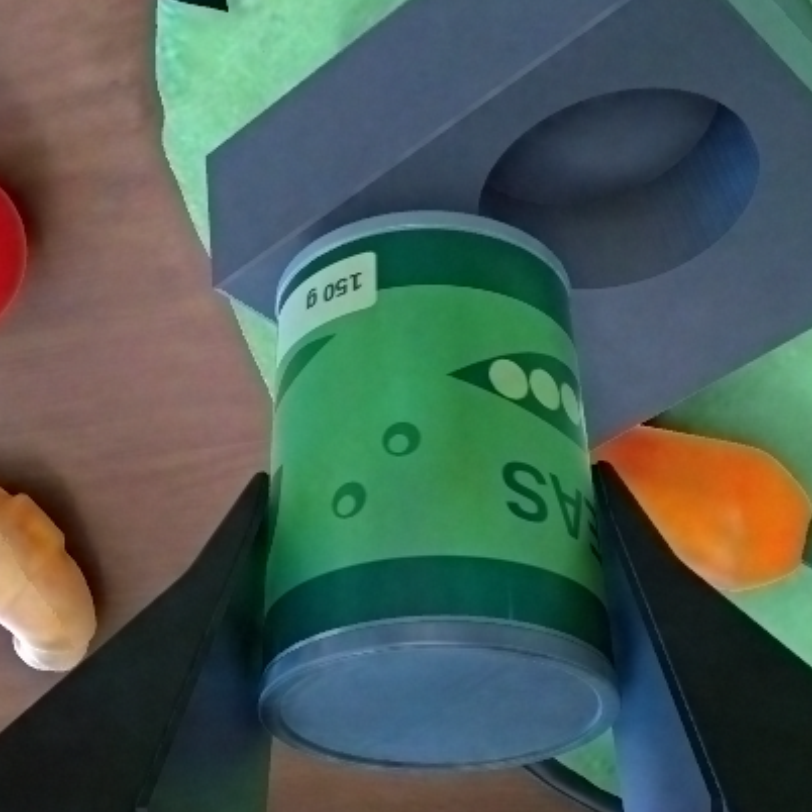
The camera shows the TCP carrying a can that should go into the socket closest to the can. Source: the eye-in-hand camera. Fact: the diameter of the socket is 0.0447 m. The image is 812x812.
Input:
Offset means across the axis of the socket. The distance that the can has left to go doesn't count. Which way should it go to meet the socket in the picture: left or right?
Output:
Right

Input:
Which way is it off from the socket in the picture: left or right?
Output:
Left

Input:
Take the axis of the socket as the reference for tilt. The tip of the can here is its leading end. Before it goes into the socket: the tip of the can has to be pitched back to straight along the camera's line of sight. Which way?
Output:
Away from the lens

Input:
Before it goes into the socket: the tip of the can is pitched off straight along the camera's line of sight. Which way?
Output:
Toward the lens

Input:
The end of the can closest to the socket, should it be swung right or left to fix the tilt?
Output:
It should be swung left.

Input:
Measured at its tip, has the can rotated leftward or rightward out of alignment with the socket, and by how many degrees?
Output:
Rightward, 8°

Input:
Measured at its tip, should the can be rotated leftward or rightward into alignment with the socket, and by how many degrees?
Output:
Leftward, 8°
